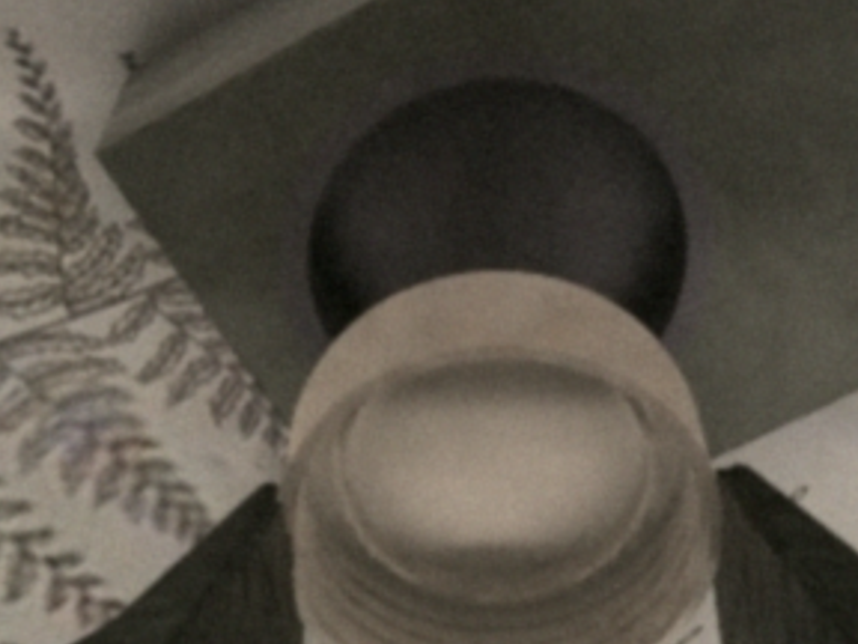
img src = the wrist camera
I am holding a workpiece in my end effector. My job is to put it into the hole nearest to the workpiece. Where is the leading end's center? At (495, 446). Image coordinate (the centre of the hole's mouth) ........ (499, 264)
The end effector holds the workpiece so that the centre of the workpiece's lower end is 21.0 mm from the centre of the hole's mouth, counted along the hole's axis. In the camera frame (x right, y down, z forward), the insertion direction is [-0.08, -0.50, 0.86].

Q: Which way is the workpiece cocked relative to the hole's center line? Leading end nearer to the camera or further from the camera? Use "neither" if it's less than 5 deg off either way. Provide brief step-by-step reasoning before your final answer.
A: If it were straight, the workpiece would be seen about 31° from end-on
It's seen about 32° from end-on
Its rear end leans 32 - 31 = 1° further from the camera, so its leading end points nearer to the camera
Final answer: neither

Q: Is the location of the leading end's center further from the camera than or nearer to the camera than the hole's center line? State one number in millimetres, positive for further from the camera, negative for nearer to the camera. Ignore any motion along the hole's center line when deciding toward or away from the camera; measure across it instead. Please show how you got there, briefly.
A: Leading end at (495, 446), hole at (499, 264)
Gap along the axis ≈ 21.0 mm
Pushed straight in, it lands at (481, 348)
Its miss has a component of 80.0 px further from the camera
Scale that way ≈ 8.24 px/mm
Offset = 80.0 / 8.24 = 9.7 mm
Final answer: 9.7

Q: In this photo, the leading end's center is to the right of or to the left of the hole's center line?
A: Left
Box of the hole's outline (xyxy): [307, 78, 686, 428]
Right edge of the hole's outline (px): (687, 233)
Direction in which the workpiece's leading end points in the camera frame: [-0.02, -0.52, 0.86]
